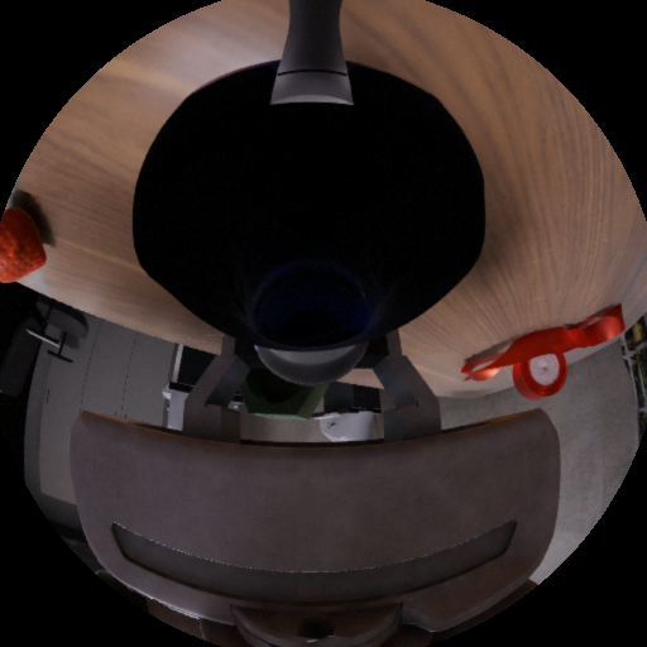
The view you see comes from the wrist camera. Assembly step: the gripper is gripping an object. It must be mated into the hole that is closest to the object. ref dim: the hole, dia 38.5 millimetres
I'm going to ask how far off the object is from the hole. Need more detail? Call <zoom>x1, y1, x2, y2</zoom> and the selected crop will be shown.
<zoom>130, 120, 530, 520</zoom>
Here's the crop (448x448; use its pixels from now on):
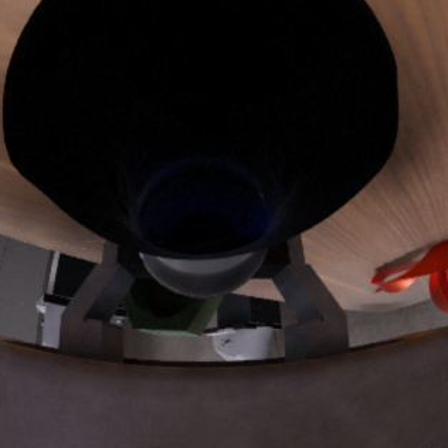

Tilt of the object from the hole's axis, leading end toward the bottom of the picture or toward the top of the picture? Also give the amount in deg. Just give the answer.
13° up

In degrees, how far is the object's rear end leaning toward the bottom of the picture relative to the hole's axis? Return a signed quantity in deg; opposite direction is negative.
+13

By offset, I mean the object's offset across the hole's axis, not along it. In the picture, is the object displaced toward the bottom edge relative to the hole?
No

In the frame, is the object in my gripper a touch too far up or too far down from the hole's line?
up
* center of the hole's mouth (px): (161, 282)
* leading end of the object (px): (203, 258)
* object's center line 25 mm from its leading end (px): (203, 249)
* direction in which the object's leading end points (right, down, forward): [-0.05, 0.24, 0.97]
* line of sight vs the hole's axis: 25°
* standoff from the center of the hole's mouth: 21.8 mm
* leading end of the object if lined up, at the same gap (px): (147, 270)
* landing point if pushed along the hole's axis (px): (210, 272)
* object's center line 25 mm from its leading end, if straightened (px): (191, 234)
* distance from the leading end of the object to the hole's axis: 27.3 mm
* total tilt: 17°
